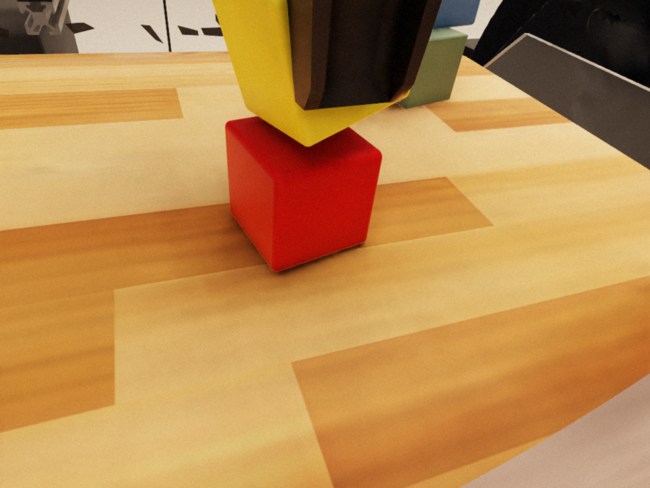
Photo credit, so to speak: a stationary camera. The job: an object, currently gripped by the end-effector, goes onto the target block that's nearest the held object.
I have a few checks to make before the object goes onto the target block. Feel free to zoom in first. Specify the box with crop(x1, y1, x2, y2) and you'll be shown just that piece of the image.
crop(100, 0, 470, 370)
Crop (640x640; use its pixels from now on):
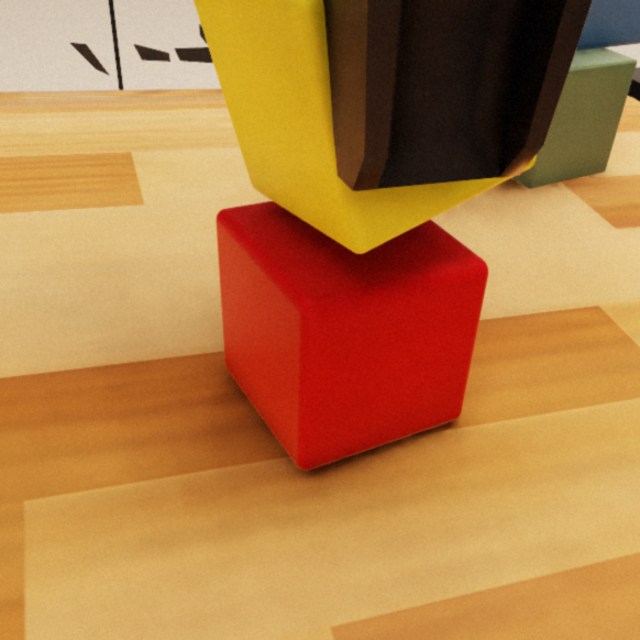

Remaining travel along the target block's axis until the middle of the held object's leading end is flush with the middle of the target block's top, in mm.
6.7 mm

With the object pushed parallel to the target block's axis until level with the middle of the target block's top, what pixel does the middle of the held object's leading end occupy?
[384, 224]

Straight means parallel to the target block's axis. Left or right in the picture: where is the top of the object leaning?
Left

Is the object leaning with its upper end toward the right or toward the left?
Its upper end is leaning toward the left.

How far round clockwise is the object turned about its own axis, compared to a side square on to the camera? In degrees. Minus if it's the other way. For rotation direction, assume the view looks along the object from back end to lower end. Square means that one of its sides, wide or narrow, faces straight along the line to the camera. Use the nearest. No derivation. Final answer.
-30

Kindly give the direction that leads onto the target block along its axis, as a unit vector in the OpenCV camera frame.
[-0.09, 0.76, 0.64]

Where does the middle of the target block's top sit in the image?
[350, 233]

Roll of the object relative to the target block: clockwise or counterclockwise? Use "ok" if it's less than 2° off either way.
counterclockwise

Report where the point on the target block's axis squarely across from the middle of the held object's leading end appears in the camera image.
[353, 188]

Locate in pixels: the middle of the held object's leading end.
[388, 180]

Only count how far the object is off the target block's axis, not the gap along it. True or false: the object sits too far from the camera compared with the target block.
True

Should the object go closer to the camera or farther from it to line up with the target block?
Closer

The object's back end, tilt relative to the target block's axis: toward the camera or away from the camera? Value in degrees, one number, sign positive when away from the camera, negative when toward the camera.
-3

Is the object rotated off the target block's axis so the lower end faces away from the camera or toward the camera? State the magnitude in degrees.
away, 3°
